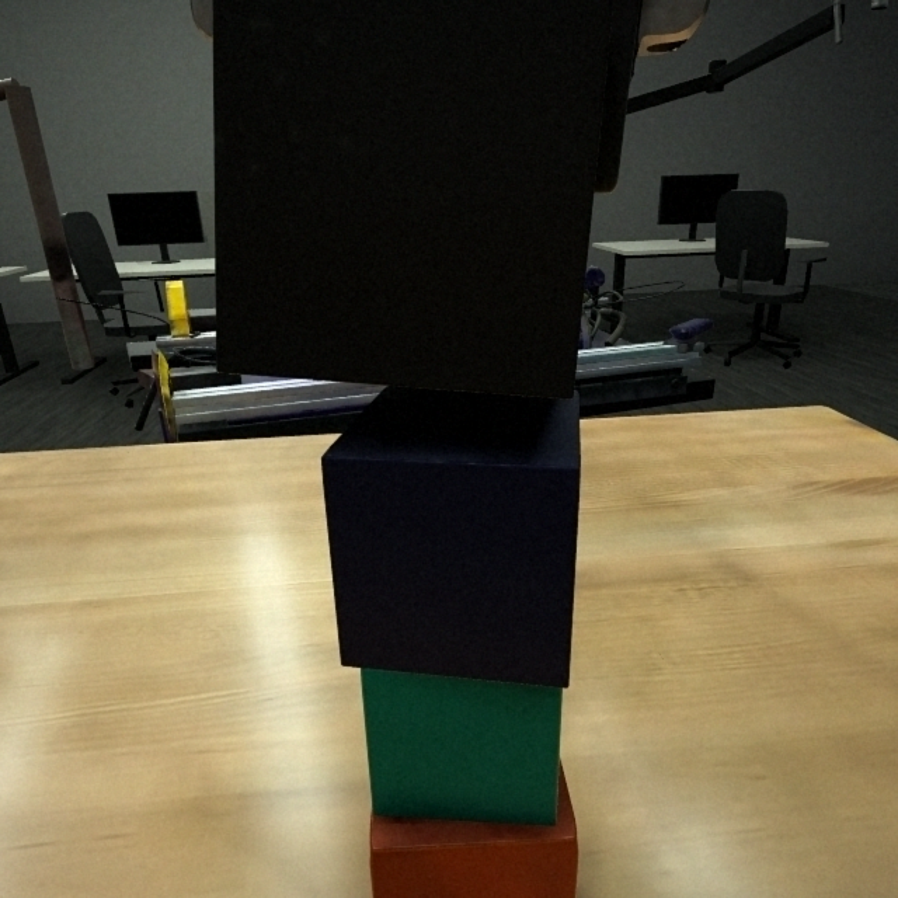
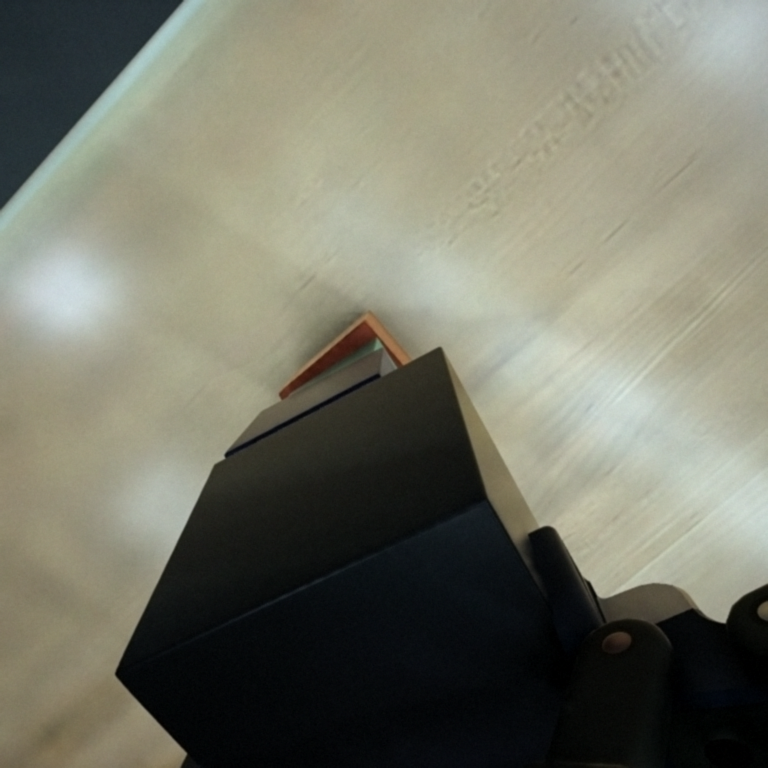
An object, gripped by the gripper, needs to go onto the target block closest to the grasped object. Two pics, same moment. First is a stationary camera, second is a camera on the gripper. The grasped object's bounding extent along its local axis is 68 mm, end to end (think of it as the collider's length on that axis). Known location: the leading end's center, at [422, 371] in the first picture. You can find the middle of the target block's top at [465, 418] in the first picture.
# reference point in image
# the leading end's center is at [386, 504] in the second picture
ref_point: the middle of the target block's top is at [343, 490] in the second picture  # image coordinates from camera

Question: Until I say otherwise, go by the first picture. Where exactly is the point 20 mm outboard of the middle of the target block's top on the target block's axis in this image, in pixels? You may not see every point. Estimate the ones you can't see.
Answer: [463, 327]
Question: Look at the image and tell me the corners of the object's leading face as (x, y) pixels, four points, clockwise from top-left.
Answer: [214, 373], [331, 353], [567, 370], [573, 400]
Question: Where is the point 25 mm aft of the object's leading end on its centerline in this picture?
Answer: [428, 257]
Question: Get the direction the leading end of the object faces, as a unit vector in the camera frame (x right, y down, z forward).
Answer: [-0.06, 0.98, 0.21]
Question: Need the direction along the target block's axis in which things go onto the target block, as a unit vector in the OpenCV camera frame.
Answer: [0.03, 0.93, 0.37]
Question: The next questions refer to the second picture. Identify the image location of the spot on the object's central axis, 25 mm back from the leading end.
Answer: [388, 564]
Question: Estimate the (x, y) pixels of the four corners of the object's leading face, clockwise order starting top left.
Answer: [213, 463], [440, 344], [548, 543], [341, 636]
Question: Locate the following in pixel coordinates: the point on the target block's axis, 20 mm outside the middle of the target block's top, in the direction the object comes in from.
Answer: [336, 519]
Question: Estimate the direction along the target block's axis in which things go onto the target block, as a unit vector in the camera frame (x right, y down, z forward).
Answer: [0.02, -0.20, 0.98]
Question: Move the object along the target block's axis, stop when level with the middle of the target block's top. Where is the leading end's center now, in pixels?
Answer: [386, 492]
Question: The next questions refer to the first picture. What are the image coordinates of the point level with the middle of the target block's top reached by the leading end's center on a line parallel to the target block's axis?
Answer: [424, 408]
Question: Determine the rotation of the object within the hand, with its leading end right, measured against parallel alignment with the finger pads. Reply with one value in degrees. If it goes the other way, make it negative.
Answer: -0.5
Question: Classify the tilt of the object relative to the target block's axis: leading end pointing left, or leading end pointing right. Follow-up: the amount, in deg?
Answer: Left, 4.9°
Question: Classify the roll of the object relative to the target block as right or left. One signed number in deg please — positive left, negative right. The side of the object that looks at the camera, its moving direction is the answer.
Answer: -0.7
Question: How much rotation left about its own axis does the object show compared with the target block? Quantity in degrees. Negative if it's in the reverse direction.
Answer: -0.7
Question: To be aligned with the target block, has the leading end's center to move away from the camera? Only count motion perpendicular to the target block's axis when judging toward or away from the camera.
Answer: No
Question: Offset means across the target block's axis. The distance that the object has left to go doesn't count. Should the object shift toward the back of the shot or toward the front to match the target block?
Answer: Toward the front
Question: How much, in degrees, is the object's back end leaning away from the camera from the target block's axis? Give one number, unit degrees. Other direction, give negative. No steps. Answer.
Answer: +9.5
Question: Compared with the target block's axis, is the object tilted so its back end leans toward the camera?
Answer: No
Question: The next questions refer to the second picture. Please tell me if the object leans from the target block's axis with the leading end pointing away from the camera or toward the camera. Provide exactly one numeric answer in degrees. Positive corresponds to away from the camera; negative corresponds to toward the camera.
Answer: -10.0
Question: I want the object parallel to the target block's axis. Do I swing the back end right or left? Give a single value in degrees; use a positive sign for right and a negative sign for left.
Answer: -3.5
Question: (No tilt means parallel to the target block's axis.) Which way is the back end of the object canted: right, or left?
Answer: It's canted right.
